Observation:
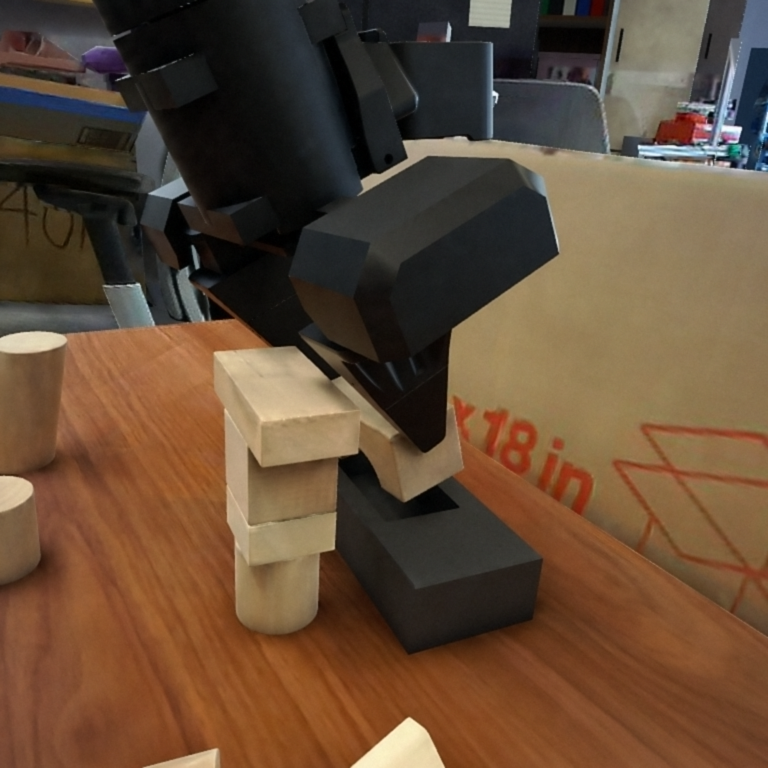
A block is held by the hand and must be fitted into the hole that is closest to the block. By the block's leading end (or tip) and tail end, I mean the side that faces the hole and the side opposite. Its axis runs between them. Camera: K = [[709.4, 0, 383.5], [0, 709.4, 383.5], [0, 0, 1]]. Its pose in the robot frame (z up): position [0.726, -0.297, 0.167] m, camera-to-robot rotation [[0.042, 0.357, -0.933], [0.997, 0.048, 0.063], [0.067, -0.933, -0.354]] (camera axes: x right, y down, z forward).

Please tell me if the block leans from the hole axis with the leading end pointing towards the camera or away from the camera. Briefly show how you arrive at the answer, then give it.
Leading end at [390, 458]
20 mm back along its center line: [381, 416]
If it were straight, that would be at [393, 413]
The difference has a component of 1.9 px towards the camera
At about 0.98 px/mm, that's 1.9 / 0.98 = 1.9 mm
Its tail end leans asin(1.9 / 20) = 5° that way, so its leading end points away from the camera
=> Away

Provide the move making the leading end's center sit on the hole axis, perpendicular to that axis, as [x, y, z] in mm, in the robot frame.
[0.2, -0.2, 0.0]

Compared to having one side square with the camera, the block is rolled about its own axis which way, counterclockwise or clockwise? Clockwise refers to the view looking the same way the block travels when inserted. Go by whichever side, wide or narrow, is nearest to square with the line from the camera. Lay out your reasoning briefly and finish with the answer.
Across its leading end, its midline runs from [360, 473] to [418, 443]
Square to the camera, that would run from [355, 465] to [425, 450]
So it's rolled about 28° counterclockwise
=> Counterclockwise

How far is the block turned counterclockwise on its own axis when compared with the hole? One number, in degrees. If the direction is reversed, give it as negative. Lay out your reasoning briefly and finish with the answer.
Across its leading end, its midline runs from [360, 473] to [418, 443]
Matched to the hole, that would run from [358, 471] to [421, 445]
So it's rolled about 9° counterclockwise
=> 9

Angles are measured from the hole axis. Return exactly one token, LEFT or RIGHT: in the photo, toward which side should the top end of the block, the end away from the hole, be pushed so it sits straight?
RIGHT

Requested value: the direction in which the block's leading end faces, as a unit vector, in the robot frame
[-0.08, 0.25, -0.97]

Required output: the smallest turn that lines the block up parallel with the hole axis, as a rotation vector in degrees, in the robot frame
[-14, -4, 0]

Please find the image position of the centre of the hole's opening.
[388, 476]

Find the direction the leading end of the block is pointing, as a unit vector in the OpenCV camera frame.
[0.18, 0.89, 0.43]

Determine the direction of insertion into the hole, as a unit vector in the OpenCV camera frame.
[-0.07, 0.93, 0.35]

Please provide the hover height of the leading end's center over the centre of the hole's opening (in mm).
8.4

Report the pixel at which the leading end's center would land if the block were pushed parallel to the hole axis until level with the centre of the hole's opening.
[388, 476]
